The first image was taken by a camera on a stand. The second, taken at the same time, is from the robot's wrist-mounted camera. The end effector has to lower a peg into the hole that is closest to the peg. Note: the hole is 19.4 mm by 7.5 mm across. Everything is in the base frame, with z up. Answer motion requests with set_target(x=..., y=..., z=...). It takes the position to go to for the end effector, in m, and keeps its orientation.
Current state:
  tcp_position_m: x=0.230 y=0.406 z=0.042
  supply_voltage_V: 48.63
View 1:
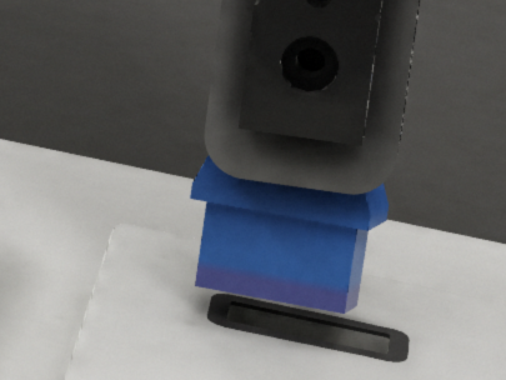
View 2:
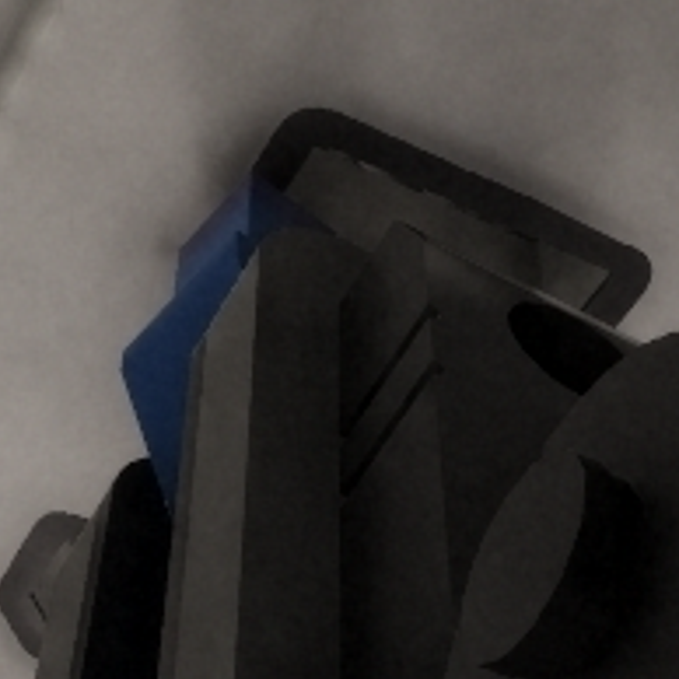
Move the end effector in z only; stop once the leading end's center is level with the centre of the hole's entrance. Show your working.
Now at x=0.230 y=0.406 z=0.042
Move by x=0.000 y=0.000 z=-0.004
x: 0.230 + 0.000 = 0.230
y: 0.406 + 0.000 = 0.406
z: 0.042 - 0.004 = 0.038
=> set_target(x=0.230, y=0.406, z=0.038)
